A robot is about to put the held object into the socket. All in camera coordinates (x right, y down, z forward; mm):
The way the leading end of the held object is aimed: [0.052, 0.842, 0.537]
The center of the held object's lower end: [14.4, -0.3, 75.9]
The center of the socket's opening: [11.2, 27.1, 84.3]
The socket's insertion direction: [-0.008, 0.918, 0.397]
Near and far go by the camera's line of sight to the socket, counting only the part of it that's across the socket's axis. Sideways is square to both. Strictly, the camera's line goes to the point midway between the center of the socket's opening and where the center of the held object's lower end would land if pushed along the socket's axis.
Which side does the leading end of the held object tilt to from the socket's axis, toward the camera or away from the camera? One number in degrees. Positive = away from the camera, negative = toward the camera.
10
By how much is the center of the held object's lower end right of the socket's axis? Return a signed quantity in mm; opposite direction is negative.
2.3
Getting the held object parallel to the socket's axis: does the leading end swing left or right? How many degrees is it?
left, 2 deg
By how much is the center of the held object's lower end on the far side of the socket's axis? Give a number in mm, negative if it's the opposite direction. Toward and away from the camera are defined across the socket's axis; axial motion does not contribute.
3.6
